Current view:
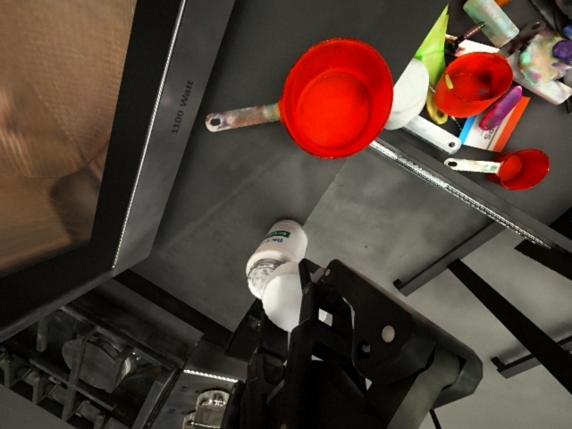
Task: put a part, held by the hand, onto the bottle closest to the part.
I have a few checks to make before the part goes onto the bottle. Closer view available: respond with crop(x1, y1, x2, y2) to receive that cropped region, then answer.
crop(210, 190, 410, 390)
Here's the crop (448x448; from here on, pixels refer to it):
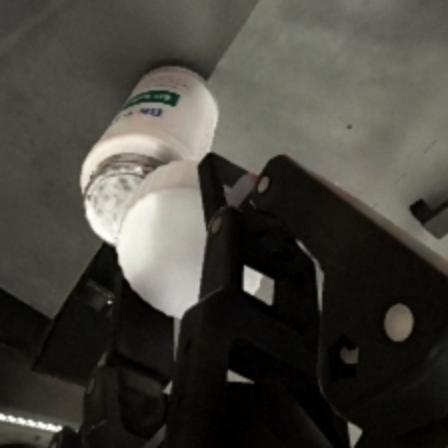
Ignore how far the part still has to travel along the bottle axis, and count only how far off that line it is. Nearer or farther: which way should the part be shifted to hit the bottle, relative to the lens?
Farther
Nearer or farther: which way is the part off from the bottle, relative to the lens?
Nearer
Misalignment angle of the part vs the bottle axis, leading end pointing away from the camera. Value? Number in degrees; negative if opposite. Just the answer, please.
7
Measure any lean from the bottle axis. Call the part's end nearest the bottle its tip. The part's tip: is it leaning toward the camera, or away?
away
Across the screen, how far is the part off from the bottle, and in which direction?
25.3 mm to the right
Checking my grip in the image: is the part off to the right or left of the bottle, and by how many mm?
Right, 25.3 mm
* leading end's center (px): [195, 224]
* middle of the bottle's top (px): [130, 211]
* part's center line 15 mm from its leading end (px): [189, 248]
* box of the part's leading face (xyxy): [129, 159, 266, 286]
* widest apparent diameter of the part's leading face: 140 px
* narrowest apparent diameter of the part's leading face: 124 px
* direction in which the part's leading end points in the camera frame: [0.19, -0.18, 0.97]
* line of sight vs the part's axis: 32°
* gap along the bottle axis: 6.4 mm
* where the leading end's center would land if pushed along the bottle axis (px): [198, 213]
